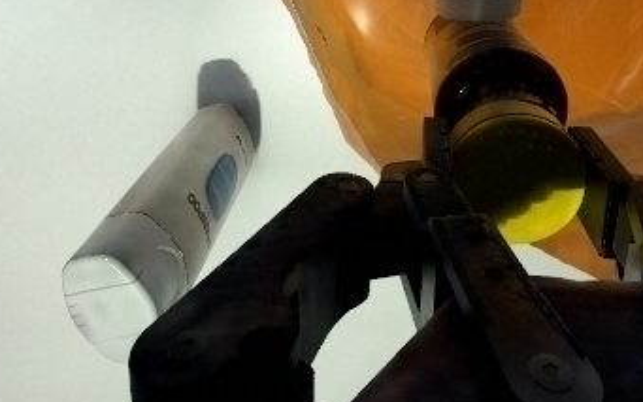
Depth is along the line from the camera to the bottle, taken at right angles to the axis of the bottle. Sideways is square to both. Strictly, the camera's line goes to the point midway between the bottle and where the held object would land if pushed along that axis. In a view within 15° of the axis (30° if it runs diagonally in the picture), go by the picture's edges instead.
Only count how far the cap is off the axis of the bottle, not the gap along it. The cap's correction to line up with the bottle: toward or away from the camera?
Away
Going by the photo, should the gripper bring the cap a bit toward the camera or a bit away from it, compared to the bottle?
A bit away from the camera, 2.0 mm.
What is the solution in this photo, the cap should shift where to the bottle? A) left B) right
B
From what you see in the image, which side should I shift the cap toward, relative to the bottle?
The right
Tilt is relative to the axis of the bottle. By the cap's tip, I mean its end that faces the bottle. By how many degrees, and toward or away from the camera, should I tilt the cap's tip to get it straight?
3 degrees, toward the camera.
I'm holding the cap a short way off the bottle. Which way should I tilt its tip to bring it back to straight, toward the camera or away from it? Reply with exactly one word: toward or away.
toward
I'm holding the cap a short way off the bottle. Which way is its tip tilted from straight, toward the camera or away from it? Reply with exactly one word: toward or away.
away
